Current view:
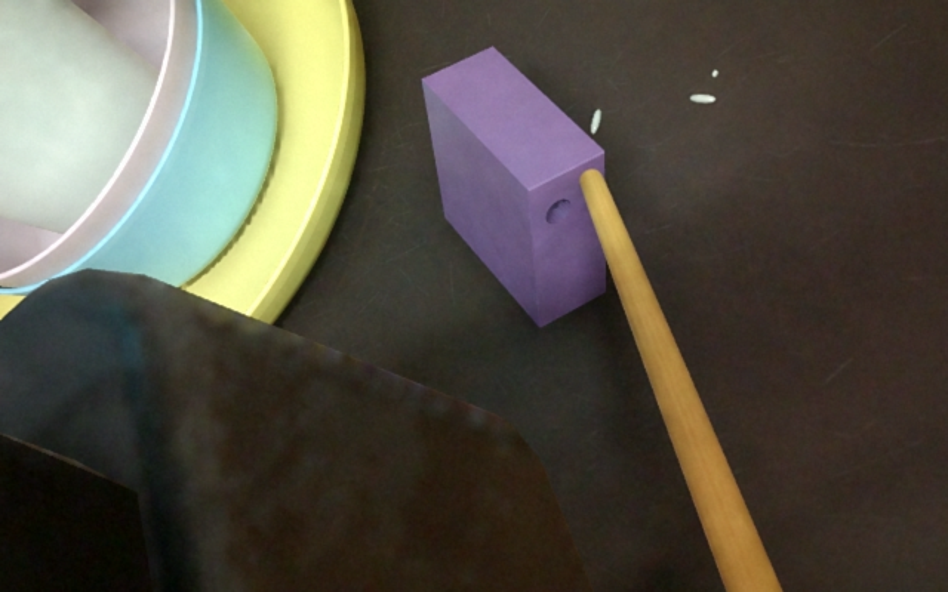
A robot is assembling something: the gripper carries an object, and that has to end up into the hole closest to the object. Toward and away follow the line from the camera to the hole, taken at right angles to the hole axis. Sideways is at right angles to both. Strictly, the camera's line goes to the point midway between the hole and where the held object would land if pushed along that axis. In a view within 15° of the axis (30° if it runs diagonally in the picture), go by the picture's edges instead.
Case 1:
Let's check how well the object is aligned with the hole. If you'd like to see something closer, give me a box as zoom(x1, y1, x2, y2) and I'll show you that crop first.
zoom(490, 60, 690, 260)
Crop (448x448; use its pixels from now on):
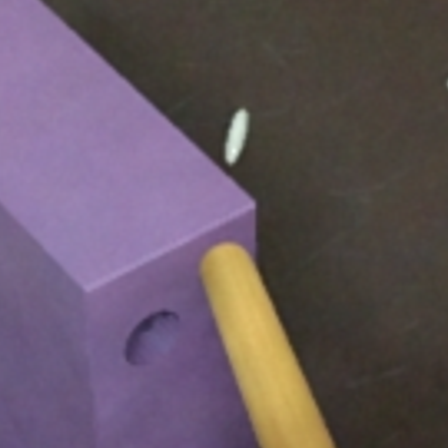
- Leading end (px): [223, 260]
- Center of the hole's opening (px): [152, 338]
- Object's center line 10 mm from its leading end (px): [247, 321]
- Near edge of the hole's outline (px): [137, 324]
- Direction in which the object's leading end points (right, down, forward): [-0.14, -0.64, 0.76]
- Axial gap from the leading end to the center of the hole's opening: 1.2 mm
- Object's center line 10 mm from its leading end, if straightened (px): [285, 321]
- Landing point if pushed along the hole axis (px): [215, 253]

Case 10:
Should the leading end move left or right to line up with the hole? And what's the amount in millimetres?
10.0 mm left

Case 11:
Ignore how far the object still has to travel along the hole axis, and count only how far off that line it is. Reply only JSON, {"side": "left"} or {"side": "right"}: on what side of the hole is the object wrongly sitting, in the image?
{"side": "right"}

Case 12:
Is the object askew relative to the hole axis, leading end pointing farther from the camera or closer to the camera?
Farther

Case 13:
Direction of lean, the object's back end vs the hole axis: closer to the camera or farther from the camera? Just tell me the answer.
Closer

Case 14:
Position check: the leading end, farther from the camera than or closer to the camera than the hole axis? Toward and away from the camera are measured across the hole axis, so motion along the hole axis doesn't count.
Closer

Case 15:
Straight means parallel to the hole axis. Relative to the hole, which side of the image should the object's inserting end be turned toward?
Left

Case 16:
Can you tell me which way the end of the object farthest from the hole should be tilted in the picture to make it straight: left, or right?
Right
